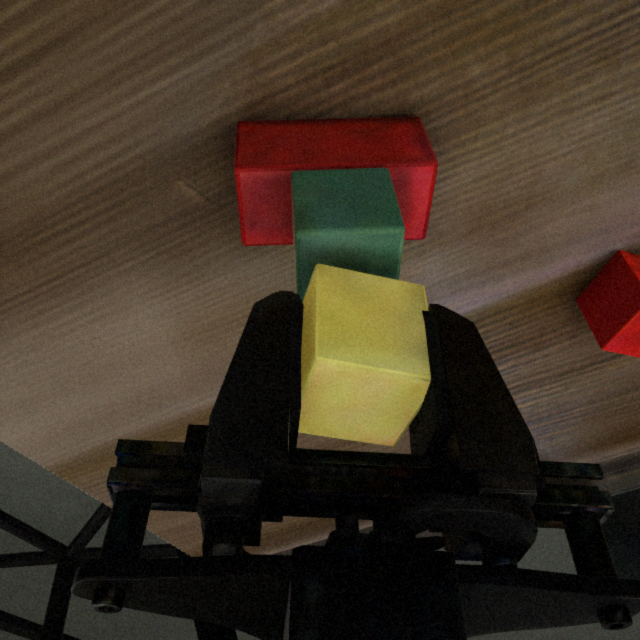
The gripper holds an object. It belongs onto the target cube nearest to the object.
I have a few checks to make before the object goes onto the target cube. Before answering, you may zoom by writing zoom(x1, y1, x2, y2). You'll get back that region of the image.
zoom(210, 160, 480, 430)
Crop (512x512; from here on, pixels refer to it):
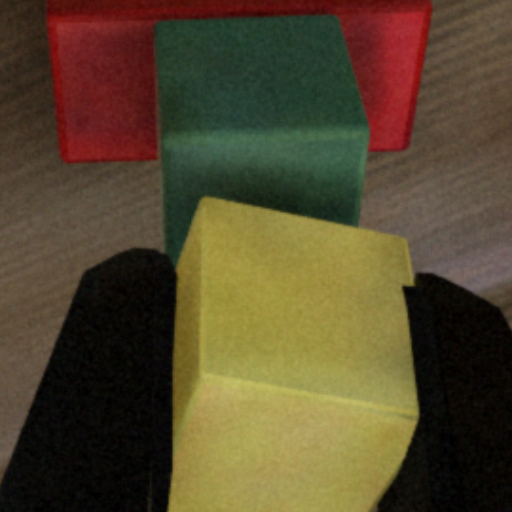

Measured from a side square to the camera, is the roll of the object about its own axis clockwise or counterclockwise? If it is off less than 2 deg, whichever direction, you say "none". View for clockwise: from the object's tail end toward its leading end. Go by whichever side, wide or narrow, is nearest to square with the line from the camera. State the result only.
Clockwise

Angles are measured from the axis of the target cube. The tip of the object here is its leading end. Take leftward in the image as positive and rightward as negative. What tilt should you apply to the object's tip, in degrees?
4.7°

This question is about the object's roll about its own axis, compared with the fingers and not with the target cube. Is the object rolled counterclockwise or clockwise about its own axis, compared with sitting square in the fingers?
Clockwise

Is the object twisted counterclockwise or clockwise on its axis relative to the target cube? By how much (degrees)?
14.9 deg clockwise

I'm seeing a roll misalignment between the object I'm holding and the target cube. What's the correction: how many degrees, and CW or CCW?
14.9° CCW

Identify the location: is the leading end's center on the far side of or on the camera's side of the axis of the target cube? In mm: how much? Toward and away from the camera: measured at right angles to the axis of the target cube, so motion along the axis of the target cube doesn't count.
3 mm to the far side

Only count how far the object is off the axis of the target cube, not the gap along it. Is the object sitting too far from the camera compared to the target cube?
Yes

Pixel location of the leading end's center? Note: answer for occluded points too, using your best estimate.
[273, 287]

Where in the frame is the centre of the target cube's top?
[263, 214]

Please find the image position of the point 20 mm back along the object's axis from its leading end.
[278, 400]

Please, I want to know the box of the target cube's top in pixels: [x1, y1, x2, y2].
[160, 128, 373, 291]

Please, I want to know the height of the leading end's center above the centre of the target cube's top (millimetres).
12

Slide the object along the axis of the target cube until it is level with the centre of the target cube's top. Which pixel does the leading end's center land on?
[264, 231]

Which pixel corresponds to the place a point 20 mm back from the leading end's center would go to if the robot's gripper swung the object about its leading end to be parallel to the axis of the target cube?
[291, 397]

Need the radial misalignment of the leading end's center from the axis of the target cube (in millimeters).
3
